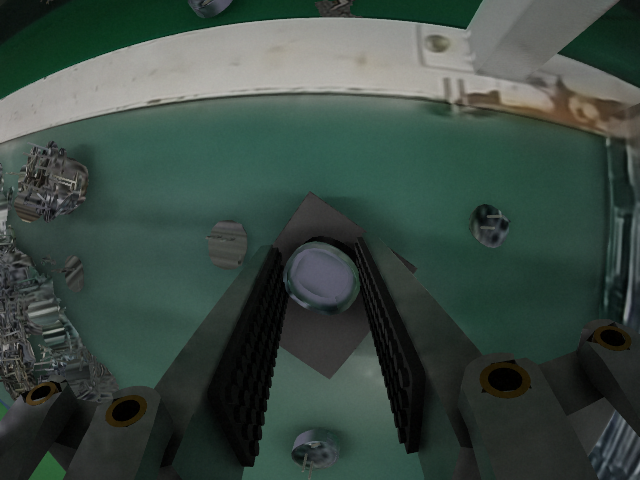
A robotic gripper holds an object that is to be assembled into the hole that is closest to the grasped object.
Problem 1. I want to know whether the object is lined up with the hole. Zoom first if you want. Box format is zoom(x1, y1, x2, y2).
zoom(250, 180, 400, 330)
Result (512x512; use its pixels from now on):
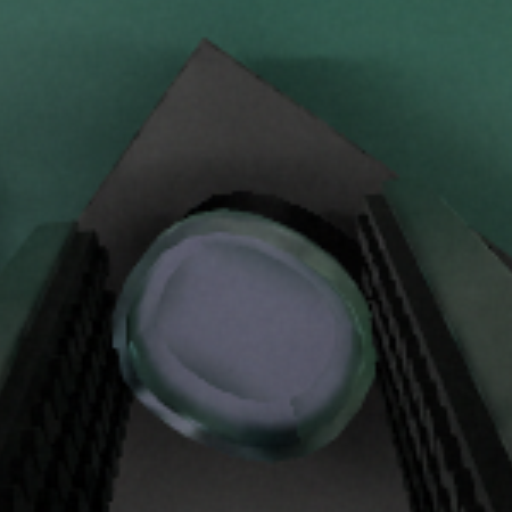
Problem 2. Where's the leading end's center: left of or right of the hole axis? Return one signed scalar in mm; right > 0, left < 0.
-2
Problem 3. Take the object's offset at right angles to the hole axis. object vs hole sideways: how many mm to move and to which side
2 mm, right
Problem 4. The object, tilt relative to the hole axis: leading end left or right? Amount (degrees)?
4 deg left
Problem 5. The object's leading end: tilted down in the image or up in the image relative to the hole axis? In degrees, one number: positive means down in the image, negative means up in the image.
-1
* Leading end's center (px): [247, 320]
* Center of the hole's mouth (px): [264, 310]
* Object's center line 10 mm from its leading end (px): [245, 337]
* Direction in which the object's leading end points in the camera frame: [0.02, -0.07, 1.00]
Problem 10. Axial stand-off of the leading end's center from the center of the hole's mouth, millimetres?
Unclear from nearly end-on: about 0 to 13 mm. A side view would help.
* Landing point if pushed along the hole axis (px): [250, 314]
